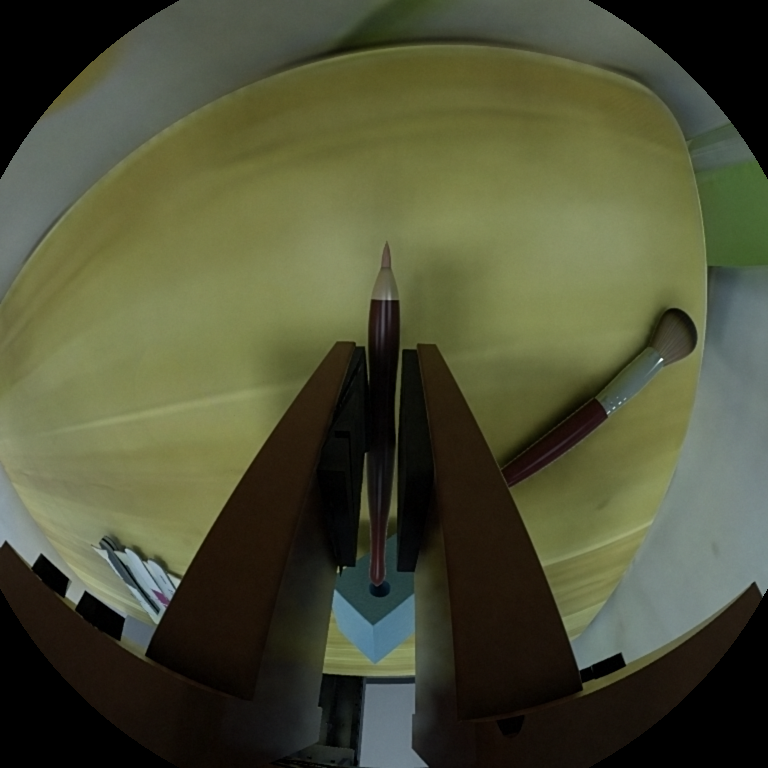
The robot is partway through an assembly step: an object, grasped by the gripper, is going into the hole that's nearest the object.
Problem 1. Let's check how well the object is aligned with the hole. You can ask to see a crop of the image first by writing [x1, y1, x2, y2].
[300, 520, 450, 670]
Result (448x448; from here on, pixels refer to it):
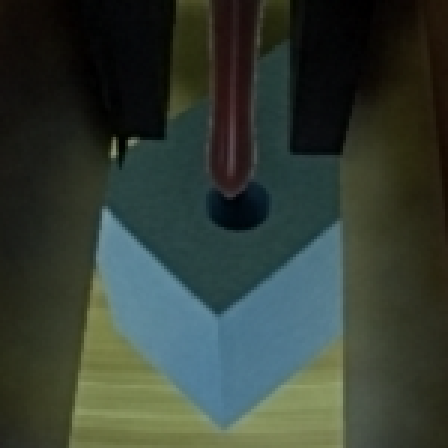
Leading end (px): [230, 196]
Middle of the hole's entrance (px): [238, 204]
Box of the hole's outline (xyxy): [205, 178, 271, 231]
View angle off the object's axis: 34 degrees
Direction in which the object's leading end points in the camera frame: [-0.03, 0.95, 0.31]
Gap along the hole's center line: 17.8 mm
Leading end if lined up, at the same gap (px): [238, 140]
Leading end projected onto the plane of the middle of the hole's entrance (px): [231, 255]
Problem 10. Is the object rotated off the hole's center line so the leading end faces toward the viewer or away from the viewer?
Toward
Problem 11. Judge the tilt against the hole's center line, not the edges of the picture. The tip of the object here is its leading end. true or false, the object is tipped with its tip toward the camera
true
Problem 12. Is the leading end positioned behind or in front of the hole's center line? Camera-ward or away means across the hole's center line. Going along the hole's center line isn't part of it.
In front
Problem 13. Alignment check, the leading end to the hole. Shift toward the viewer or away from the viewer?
Away
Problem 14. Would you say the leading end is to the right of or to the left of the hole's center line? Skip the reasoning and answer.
Left
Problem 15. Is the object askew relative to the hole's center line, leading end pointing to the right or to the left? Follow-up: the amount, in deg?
Left, 1 degree
